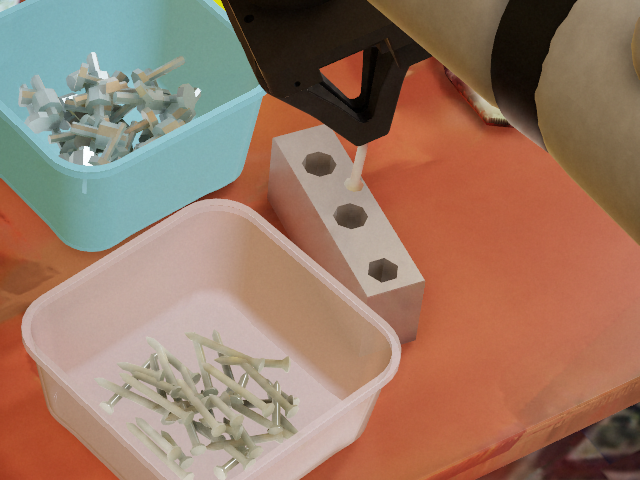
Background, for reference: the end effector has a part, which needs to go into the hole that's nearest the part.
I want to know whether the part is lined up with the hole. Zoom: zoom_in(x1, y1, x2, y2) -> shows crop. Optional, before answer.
zoom_in(280, 100, 420, 240)
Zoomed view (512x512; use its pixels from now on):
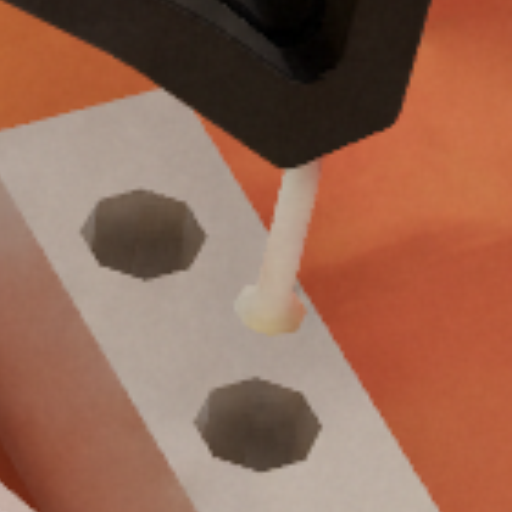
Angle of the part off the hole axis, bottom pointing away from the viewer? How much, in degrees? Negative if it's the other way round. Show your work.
If it were straight, the part would be seen about 44° from end-on
It's seen about 50° from end-on
Its back end leans 50 - 44 = 6° away from the viewer, so its bottom points toward the viewer
Answer: -6
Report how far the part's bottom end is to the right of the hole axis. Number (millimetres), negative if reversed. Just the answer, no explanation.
-0.4
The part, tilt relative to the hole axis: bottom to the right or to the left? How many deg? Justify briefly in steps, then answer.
Bottom at [268, 317]
20 mm back along its center line: [300, 180]
If it were straight, that would be at [284, 191]
The difference has a component of 14.9 px to the right
At about 9.24 px/mm, that's 14.9 / 9.24 = 1.6 mm
Its back end leans asin(1.6 / 20) = 5° that way, so its bottom points to the left
Answer: left, 5°
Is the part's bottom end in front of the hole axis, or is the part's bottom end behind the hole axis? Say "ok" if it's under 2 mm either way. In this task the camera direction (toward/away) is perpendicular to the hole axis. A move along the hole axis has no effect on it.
behind
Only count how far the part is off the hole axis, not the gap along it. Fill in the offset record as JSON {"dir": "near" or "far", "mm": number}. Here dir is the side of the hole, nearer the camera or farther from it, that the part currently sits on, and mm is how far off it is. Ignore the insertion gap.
{"dir": "far", "mm": 2.5}
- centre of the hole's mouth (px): [257, 424]
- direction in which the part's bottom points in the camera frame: [-0.17, 0.73, 0.66]
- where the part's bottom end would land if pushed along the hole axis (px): [256, 407]
